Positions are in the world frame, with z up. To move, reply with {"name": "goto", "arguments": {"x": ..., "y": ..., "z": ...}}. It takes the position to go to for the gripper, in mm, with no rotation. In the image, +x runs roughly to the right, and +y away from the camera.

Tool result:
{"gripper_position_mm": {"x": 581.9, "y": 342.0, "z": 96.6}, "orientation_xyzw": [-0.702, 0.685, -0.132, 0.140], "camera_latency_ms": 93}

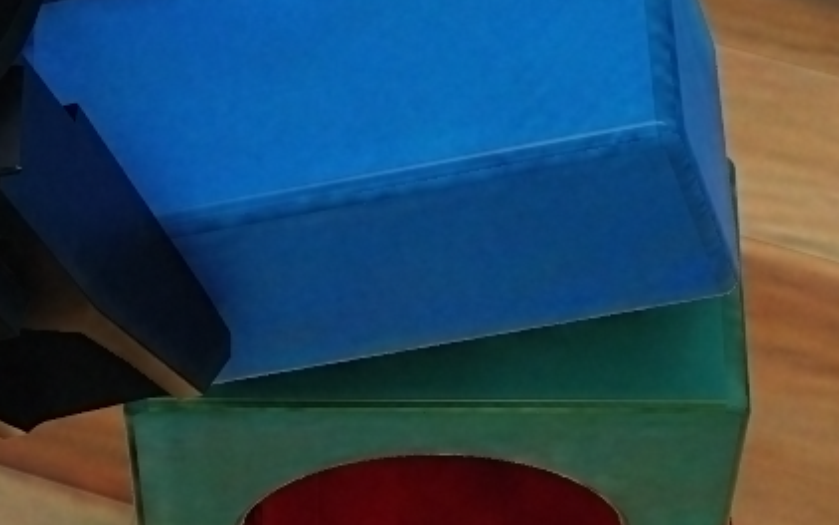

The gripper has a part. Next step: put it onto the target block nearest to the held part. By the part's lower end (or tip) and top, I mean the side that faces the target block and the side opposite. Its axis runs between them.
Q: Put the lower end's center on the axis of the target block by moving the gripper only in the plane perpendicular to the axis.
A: {"name": "goto", "arguments": {"x": 583.7, "y": 342.9, "z": 96.6}}
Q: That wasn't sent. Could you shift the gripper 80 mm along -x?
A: {"name": "goto", "arguments": {"x": 501.9, "y": 342.0, "z": 96.6}}
